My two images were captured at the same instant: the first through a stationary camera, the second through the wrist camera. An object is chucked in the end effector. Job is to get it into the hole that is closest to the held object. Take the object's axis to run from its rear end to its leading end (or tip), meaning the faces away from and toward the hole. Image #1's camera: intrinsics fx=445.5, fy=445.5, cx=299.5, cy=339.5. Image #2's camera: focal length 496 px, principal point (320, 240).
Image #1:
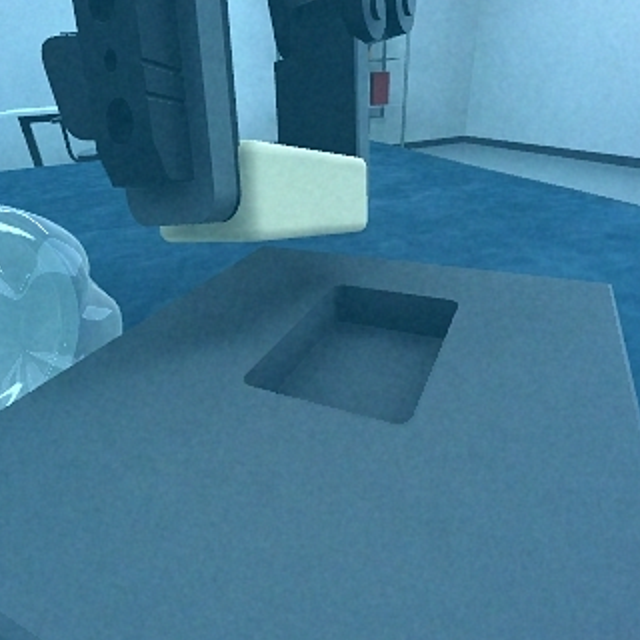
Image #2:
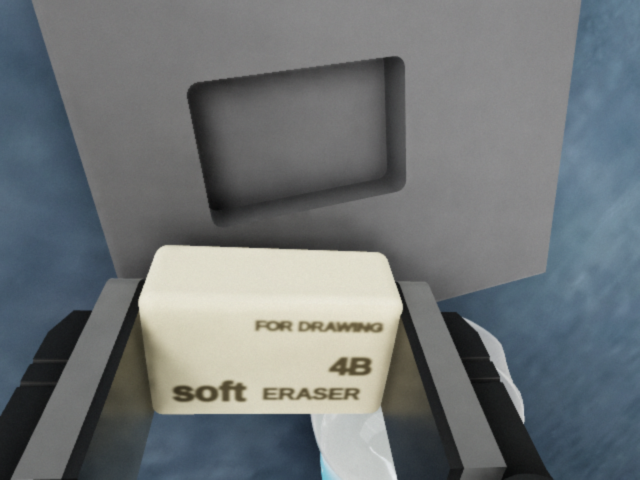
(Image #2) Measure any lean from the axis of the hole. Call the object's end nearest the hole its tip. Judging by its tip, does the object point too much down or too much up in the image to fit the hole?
up
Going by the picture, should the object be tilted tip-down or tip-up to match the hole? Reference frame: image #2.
tip-down
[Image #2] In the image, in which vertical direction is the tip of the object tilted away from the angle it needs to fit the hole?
Up
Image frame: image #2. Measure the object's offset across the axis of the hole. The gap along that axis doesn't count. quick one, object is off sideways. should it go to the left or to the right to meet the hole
to the right
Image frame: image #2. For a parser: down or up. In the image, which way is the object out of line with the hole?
down
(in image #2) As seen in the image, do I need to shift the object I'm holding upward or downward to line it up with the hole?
upward
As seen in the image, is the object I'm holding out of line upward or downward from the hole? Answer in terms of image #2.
downward
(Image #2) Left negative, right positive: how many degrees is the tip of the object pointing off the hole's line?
13°
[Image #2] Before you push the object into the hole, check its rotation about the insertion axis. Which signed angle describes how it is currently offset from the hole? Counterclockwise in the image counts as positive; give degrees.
-9°
